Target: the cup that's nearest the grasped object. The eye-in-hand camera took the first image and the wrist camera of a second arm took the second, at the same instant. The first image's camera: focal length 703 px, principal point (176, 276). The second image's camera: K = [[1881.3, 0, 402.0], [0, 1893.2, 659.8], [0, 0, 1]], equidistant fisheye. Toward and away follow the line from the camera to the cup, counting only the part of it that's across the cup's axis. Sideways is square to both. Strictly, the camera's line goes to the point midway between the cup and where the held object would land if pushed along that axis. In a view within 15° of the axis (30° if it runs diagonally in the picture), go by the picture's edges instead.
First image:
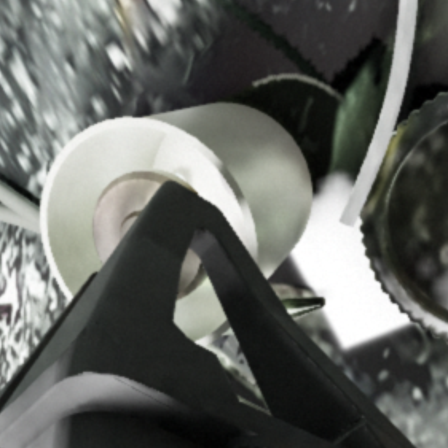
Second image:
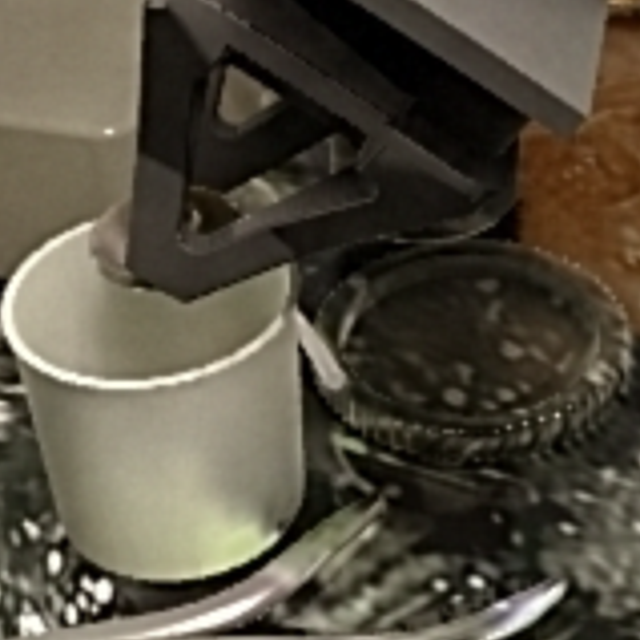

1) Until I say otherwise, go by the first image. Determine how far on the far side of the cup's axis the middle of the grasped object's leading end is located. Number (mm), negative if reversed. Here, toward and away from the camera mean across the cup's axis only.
-8.6

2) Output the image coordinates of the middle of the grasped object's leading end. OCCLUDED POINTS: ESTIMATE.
(157, 234)

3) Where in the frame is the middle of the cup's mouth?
(141, 242)

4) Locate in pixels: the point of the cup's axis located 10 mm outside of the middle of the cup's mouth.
(120, 254)

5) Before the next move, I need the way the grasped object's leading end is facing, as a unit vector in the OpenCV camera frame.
[0.47, -0.31, 0.83]

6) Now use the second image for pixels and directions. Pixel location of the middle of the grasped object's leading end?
(168, 247)

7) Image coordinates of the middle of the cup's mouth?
(150, 291)

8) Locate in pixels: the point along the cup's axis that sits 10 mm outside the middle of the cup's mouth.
(144, 250)

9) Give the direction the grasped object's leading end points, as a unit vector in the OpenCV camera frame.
[0.07, 0.67, 0.74]

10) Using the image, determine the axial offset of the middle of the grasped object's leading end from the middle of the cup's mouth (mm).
5.1 mm

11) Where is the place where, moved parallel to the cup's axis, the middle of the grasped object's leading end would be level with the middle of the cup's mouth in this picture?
(171, 267)

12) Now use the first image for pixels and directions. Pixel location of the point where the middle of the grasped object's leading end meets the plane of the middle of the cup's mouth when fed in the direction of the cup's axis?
(167, 228)
